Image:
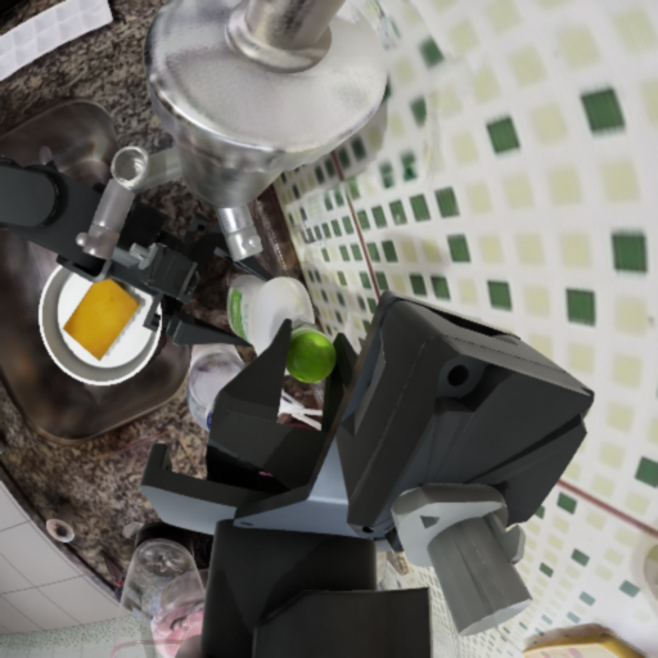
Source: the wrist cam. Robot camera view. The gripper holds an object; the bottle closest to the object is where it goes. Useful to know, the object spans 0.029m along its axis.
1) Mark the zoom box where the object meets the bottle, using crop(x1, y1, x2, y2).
crop(220, 290, 350, 420)
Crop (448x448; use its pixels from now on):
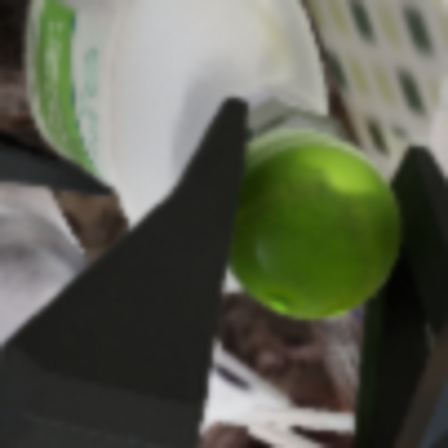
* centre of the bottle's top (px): [300, 168]
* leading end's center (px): [294, 210]
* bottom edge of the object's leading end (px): [296, 291]
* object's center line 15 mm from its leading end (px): [306, 224]
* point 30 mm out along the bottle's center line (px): [367, 208]
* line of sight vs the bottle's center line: 22.3°
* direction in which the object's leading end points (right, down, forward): [-0.19, -0.07, 0.98]
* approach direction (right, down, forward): [-0.39, -0.17, 0.91]
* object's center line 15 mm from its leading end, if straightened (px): [327, 233]
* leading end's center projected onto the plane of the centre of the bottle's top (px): [272, 195]

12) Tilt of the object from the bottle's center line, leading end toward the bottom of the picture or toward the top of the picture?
down

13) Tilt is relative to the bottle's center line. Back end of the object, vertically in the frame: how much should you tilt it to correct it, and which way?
6.4°, down

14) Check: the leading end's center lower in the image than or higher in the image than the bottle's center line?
lower

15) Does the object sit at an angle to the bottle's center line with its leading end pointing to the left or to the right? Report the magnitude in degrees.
11.8° right

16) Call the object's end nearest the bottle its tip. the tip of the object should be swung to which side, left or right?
left
